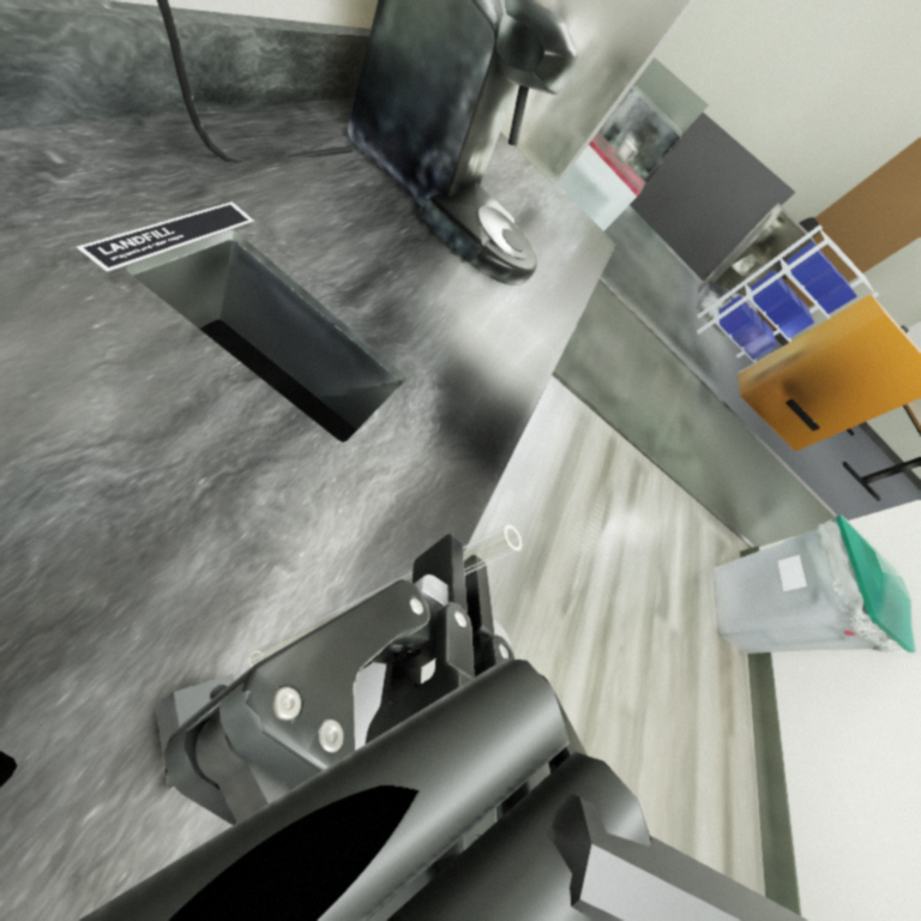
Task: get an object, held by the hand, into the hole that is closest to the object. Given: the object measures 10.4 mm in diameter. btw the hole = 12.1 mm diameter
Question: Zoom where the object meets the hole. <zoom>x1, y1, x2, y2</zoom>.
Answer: <zoom>180, 590, 310, 720</zoom>
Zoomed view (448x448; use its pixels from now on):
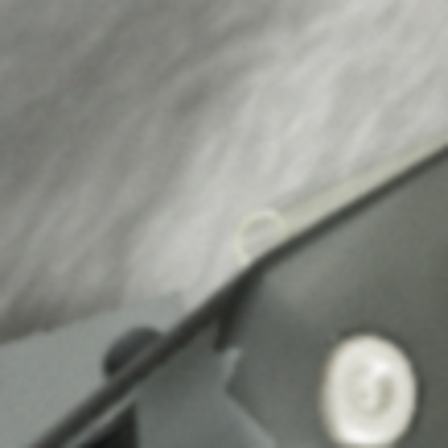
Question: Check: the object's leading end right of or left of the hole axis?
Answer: Right
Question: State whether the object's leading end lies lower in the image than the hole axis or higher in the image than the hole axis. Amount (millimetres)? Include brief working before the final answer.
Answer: Leading end at (260, 240), hole at (138, 361)
Gap along the axis ≈ 35.2 mm
Pushed straight in, it lands at (175, 314)
Its miss has a component of 57.0 px up in the image
Scale that way ≈ 5.9 px/mm
Offset = 57.0 / 5.9 = 9.7 mm
Answer: Higher, 9.7 mm
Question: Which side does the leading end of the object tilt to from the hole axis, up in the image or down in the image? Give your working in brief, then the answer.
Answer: Leading end at (260, 240)
30 mm back along its center line: (341, 201)
If it were straight, that would be at (342, 170)
The difference has a component of 28.2 px down in the image
At about 5.81 px/mm, that's 28.2 / 5.81 = 4.9 mm
Its rear end leans asin(4.9 / 30) = 9° that way, so its leading end points up in the image
Answer: Up
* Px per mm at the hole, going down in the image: 6.1
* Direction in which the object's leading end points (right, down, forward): [-0.71, 0.46, 0.53]
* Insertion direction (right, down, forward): [-0.67, 0.60, 0.43]
